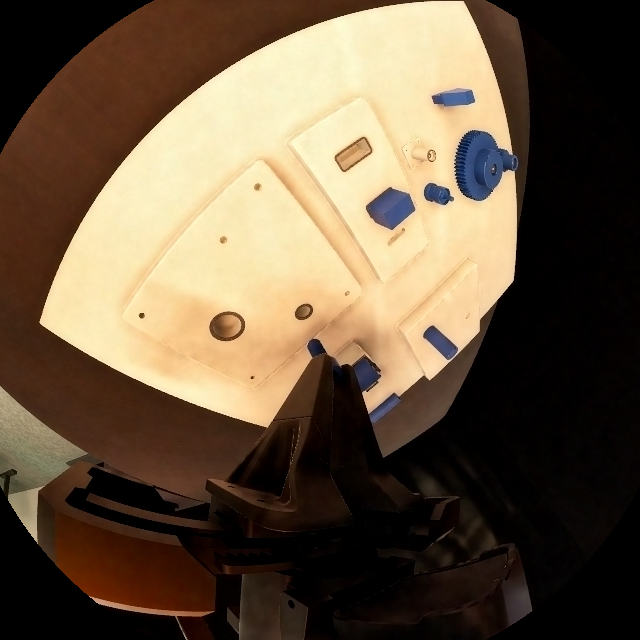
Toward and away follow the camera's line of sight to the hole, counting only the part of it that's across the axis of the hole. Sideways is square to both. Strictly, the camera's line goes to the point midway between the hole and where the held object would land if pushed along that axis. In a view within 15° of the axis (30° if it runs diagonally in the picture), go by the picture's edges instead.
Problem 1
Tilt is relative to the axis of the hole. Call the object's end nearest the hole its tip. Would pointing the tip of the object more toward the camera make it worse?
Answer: No
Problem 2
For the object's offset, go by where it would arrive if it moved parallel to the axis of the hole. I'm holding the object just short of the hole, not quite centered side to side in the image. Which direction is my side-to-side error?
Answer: Leftward.
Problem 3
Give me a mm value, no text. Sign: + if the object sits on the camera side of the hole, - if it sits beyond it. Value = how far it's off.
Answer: -1.9
